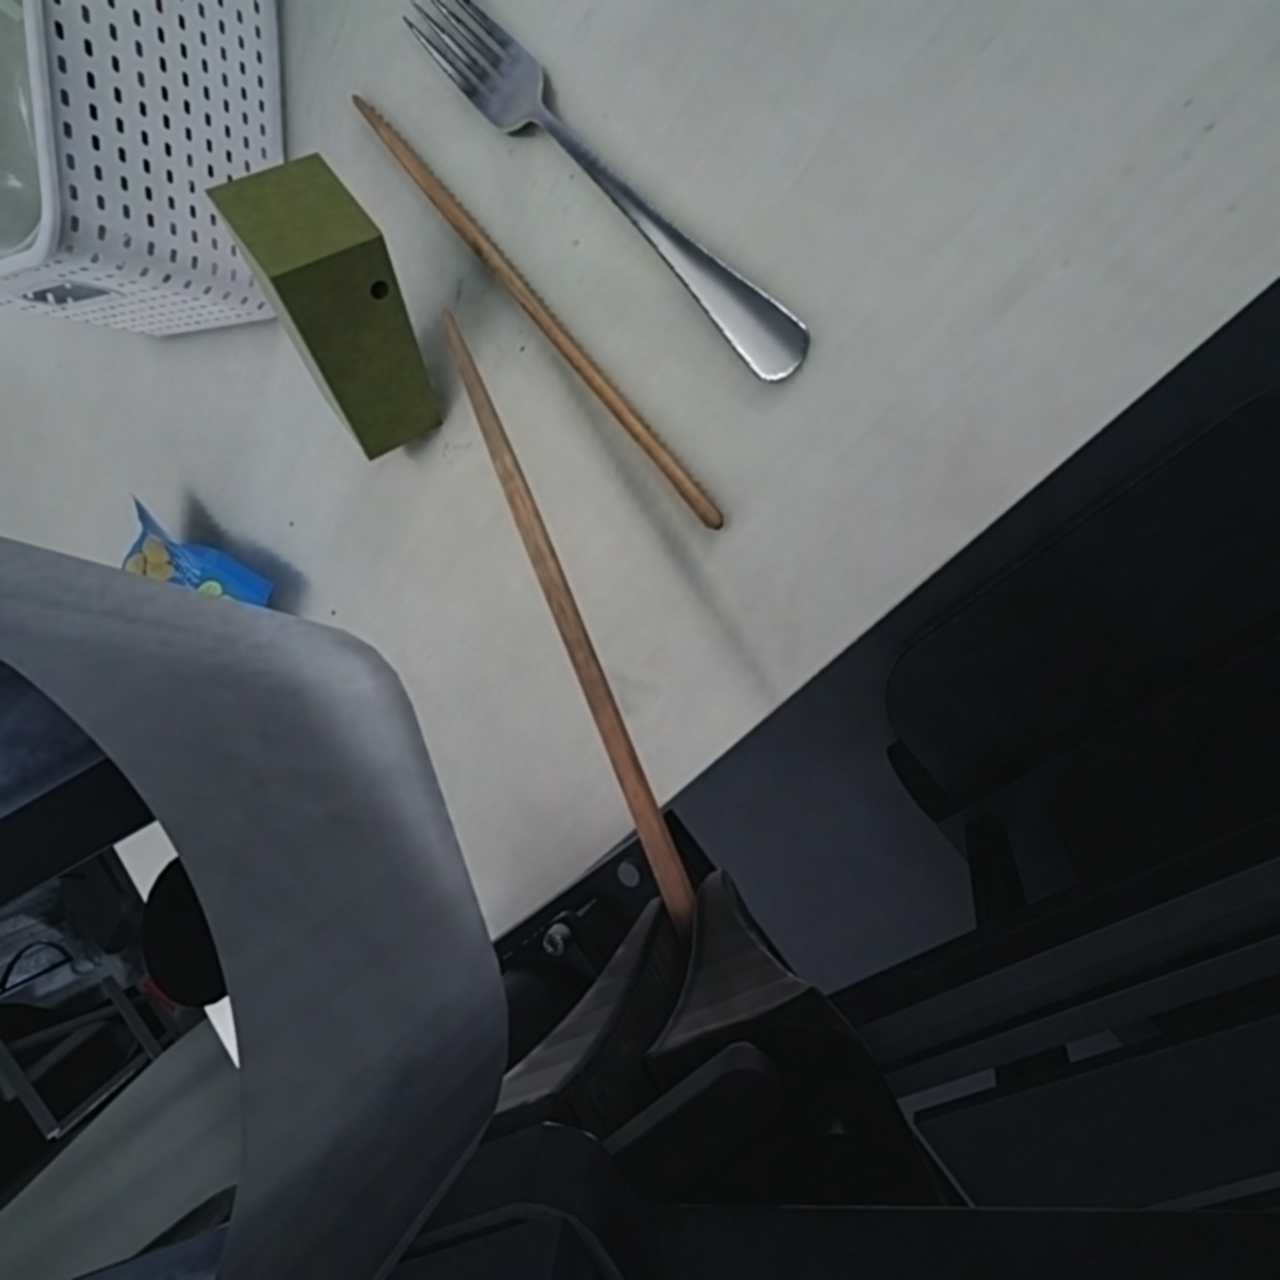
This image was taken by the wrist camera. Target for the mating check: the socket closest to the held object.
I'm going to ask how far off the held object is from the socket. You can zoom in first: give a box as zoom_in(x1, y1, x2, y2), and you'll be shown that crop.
zoom_in(340, 190, 550, 400)
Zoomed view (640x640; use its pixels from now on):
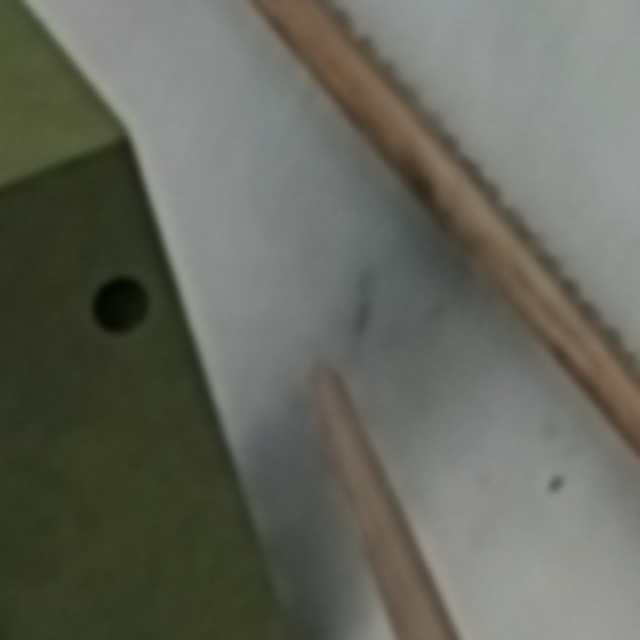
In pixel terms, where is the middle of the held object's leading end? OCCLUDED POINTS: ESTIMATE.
(317,364)
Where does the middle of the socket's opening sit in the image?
(121,305)
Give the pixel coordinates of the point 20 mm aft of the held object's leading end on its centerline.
(372,502)
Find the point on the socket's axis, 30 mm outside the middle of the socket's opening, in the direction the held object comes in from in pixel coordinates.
(276,503)
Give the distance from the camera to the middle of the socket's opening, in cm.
22.8 cm
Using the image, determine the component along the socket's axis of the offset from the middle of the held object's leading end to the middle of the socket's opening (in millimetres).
17.5
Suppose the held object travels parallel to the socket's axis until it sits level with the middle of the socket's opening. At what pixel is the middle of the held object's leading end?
(227,252)
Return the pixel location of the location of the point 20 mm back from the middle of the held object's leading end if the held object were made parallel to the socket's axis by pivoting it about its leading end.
(423,496)
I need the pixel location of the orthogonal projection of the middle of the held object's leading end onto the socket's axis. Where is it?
(210,419)
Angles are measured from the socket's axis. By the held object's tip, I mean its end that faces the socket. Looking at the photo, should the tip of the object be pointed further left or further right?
It should be pointed further left.
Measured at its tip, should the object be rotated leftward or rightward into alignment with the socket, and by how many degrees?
Leftward, 13°
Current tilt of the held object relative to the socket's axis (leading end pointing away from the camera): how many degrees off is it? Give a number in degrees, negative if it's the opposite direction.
+9
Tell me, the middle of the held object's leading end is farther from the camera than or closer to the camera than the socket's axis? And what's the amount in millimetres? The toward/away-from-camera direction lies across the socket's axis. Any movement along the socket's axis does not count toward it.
3.4 mm farther
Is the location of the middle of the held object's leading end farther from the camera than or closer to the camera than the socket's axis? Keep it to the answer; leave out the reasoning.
farther
